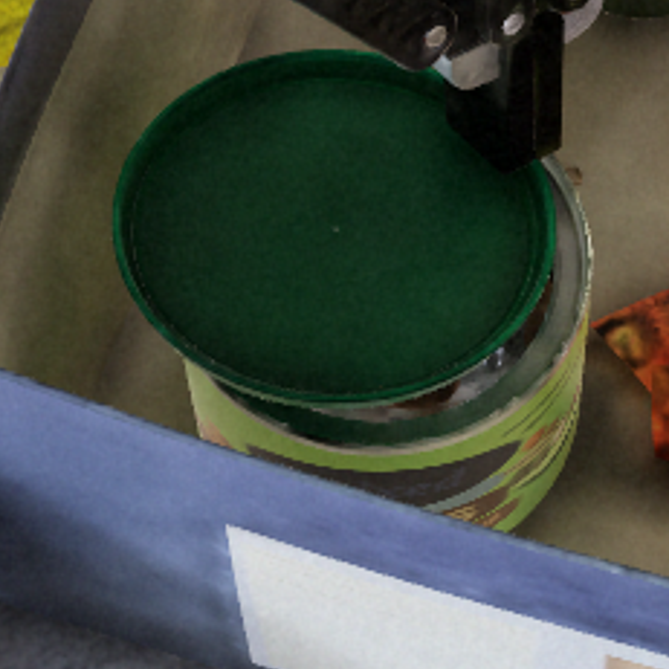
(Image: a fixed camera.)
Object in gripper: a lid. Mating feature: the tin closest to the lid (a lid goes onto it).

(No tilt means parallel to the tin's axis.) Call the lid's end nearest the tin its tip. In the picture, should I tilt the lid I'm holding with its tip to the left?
No
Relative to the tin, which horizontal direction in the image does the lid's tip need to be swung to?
Right
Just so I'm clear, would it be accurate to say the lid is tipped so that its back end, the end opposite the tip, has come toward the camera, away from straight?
No
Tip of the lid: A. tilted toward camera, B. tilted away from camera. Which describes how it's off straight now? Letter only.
A
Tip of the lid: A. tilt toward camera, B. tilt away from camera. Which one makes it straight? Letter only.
B
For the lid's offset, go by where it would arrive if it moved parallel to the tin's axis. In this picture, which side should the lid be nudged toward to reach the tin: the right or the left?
It should be nudged toward the right.
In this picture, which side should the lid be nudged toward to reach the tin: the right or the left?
It should be nudged toward the right.
